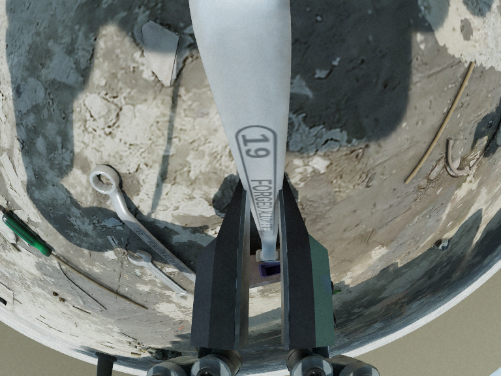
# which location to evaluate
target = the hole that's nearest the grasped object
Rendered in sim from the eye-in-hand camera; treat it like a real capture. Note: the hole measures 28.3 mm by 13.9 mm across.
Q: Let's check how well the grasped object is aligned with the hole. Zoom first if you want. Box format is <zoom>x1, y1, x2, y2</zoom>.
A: <zoom>220, 210, 320, 310</zoom>
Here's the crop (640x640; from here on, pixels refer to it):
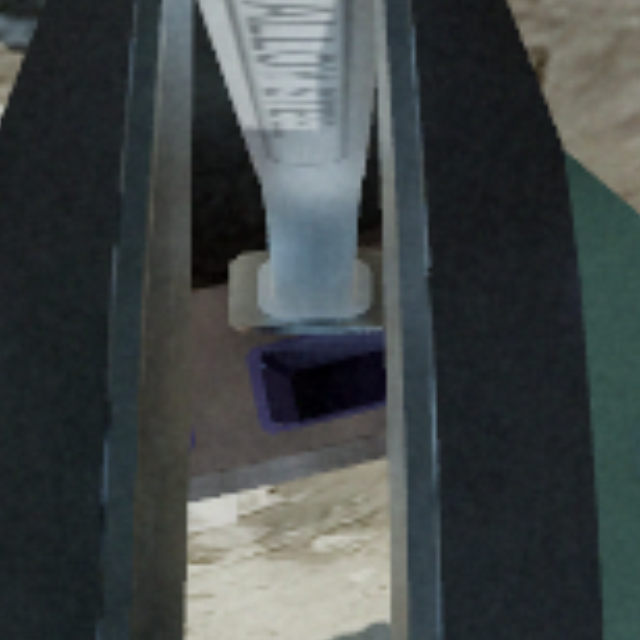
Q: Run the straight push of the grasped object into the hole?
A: Not yet. Tilt the grasped object's rear end 9° left and 6° toward the top of the picture, pivoting on its leading end. Roll it 13° counterclockwise, as seen from its rear end. Shift the grasped object 1.1 mm right and 8.7 mm toward the bottom of the picture. Then slide it straight in.
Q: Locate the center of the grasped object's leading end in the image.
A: (316, 299)
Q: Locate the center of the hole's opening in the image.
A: (344, 370)
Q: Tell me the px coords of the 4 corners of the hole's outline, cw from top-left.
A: (256, 351), (414, 310), (433, 387), (273, 428)
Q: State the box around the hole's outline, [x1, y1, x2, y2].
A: [256, 310, 433, 428]
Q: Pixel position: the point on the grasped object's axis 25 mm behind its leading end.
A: (314, 285)
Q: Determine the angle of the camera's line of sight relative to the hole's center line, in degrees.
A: 11
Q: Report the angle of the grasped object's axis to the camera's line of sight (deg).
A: 5
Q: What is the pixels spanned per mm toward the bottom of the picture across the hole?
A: 5.7
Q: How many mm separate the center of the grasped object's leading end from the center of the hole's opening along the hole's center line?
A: Unclear from nearly end-on: roughly 6 to 32 mm. A side view would settle it.
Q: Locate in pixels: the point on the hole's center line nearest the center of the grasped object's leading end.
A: (324, 353)
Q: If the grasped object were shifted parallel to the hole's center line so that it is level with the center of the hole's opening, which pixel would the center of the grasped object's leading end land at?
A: (336, 320)
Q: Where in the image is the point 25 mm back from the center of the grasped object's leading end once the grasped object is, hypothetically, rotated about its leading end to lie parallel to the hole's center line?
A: (287, 270)
